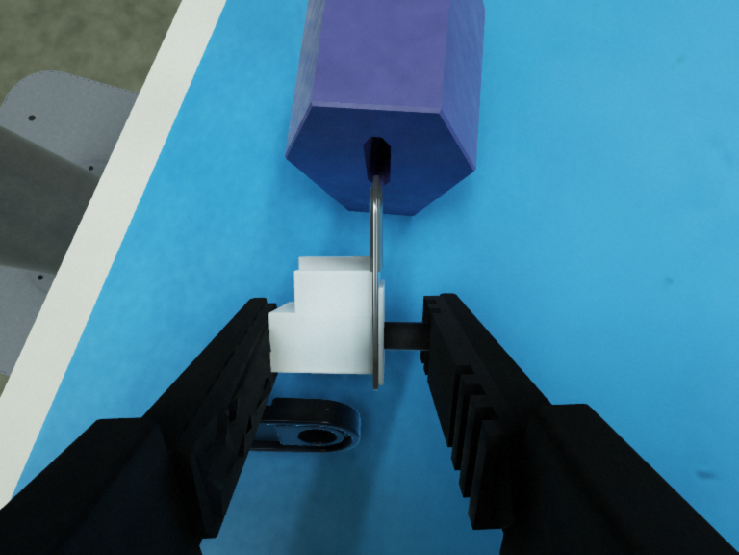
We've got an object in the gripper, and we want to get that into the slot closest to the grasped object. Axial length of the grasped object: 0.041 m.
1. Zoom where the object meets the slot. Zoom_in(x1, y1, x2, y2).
zoom_in(150, 30, 610, 490)
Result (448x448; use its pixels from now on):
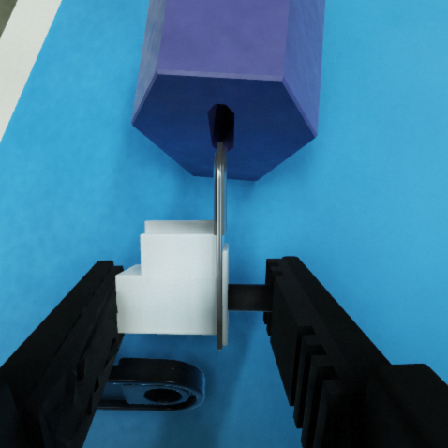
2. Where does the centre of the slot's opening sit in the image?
(221, 131)
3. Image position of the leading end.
(220, 142)
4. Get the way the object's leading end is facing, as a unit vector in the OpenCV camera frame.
[0.00, -1.00, -0.09]
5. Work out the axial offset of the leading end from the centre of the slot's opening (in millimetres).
3.8
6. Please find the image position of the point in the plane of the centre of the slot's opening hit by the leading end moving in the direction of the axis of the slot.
(222, 125)
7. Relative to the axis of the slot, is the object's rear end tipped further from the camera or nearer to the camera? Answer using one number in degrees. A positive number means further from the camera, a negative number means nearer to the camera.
13
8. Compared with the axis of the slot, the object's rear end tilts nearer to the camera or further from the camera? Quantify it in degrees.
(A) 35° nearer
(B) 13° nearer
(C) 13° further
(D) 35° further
C
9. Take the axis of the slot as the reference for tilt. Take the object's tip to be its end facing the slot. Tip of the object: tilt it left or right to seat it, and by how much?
Right by 6°
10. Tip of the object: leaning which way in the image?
Left
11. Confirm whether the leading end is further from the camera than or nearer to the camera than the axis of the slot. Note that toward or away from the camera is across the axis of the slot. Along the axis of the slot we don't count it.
Nearer
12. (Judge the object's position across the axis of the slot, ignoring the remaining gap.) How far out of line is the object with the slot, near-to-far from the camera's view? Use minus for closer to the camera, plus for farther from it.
-2.4 mm
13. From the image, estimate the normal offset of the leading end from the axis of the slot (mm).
2.4
